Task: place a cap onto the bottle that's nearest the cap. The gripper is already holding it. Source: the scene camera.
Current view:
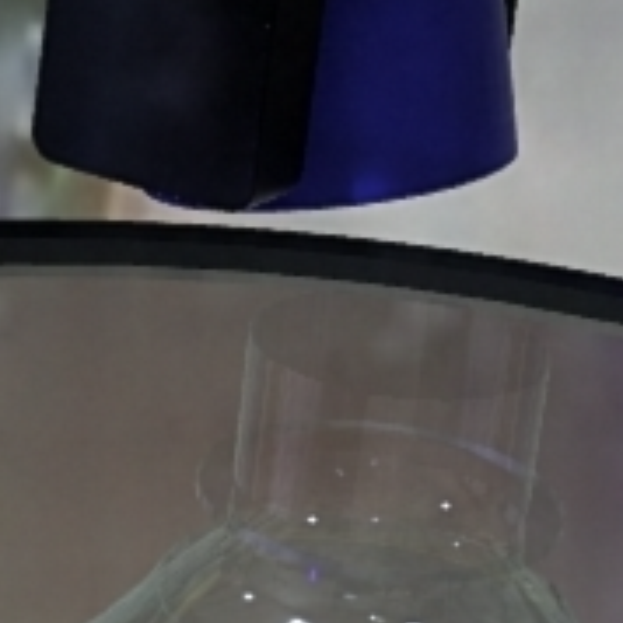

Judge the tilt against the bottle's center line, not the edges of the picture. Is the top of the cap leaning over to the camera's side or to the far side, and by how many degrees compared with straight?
To the far side, 7 degrees.
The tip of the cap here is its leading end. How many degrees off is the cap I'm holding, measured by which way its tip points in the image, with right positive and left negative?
12°
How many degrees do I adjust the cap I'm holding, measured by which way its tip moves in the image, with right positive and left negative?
-12°
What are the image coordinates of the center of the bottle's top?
(398, 343)
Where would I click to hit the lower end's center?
(329, 172)
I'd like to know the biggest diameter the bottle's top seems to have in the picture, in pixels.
302 px
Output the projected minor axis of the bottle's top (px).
105 px
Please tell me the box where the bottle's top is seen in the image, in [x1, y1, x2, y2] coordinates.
[250, 290, 550, 399]
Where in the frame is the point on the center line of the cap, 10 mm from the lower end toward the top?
(318, 54)
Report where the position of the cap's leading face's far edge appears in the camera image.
(339, 137)
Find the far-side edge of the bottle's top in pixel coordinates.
(403, 292)
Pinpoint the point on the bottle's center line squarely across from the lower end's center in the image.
(419, 182)
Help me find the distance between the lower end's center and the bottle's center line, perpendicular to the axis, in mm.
7.5 mm
